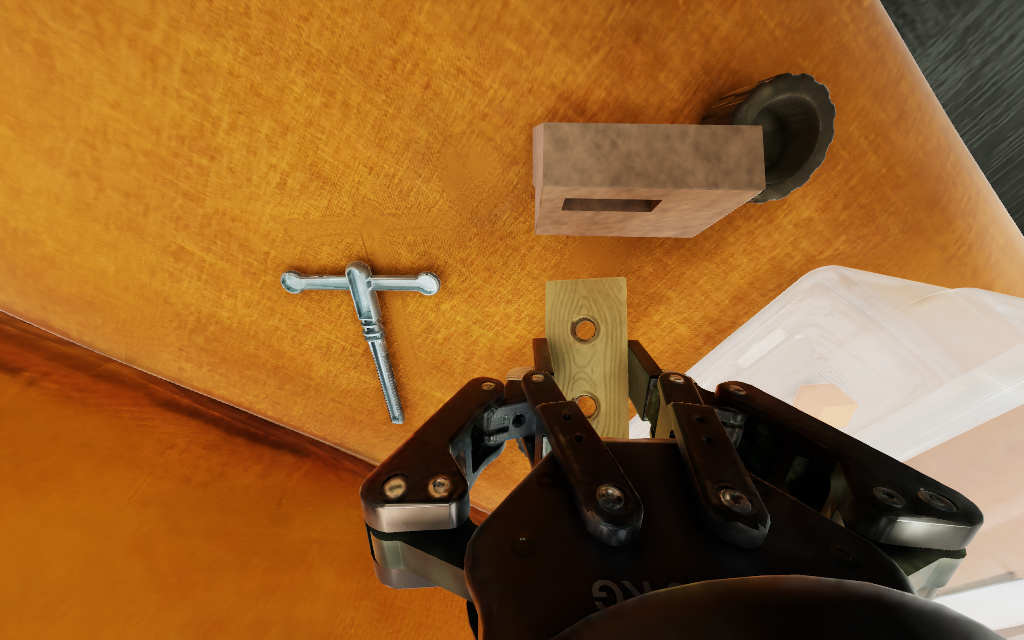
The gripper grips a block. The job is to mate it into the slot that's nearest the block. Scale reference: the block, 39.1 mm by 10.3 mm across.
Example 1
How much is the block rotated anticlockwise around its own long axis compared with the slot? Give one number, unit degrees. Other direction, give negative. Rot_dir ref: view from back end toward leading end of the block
18.3
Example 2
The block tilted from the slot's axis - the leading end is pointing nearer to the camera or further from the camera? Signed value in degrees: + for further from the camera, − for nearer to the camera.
1.3
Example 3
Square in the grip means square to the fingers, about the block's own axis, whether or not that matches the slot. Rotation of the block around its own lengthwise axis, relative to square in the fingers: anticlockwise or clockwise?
Anticlockwise
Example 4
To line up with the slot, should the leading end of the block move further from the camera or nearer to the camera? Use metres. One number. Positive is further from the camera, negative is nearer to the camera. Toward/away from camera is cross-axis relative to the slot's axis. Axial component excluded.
-0.0238
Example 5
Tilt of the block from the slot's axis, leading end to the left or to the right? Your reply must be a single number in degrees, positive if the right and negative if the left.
-0.3
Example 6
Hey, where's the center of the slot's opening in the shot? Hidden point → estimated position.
(609, 205)
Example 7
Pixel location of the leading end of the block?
(585, 280)
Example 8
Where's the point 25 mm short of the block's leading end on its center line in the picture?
(585, 330)
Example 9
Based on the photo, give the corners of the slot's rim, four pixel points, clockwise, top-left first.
(564, 198), (662, 199), (650, 212), (561, 210)
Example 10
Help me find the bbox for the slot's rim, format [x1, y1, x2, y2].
[561, 198, 662, 212]
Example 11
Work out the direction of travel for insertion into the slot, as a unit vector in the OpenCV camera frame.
[0.02, -0.99, 0.10]
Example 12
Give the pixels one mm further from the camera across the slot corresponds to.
1.0
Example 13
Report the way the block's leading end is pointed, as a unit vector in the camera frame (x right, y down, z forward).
[0.02, -0.99, 0.12]
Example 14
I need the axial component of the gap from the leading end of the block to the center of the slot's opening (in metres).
0.0281
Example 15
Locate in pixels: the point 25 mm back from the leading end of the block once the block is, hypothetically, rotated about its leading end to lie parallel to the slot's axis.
(585, 330)
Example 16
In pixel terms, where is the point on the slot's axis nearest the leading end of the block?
(610, 268)
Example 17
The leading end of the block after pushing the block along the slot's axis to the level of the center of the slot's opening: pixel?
(585, 227)
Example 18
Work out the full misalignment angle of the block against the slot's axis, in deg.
1.3
